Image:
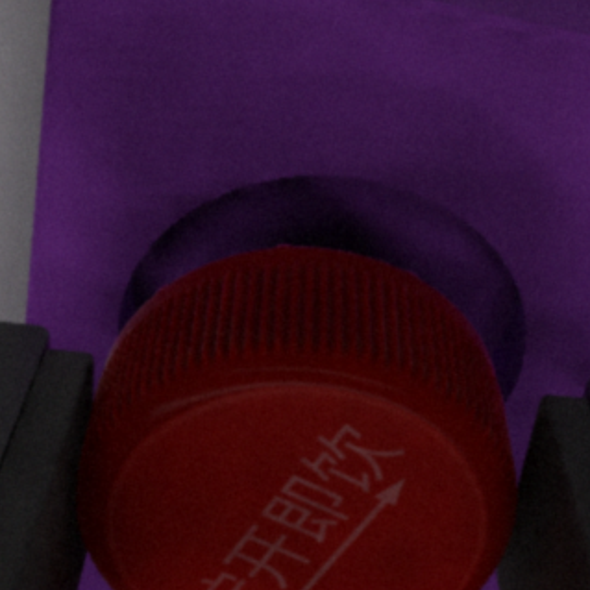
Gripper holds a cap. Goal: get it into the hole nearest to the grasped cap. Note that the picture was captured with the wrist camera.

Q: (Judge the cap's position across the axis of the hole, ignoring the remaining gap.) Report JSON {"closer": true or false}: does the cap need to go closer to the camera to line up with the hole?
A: {"closer": false}

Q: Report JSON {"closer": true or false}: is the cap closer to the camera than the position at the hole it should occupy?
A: {"closer": true}

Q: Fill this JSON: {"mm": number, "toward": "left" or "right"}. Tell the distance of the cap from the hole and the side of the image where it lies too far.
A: {"mm": 2, "toward": "left"}

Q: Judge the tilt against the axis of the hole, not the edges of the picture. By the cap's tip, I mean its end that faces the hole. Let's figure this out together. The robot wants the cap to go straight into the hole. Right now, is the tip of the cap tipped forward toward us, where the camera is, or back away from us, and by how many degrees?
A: Back away from us, 3 degrees.
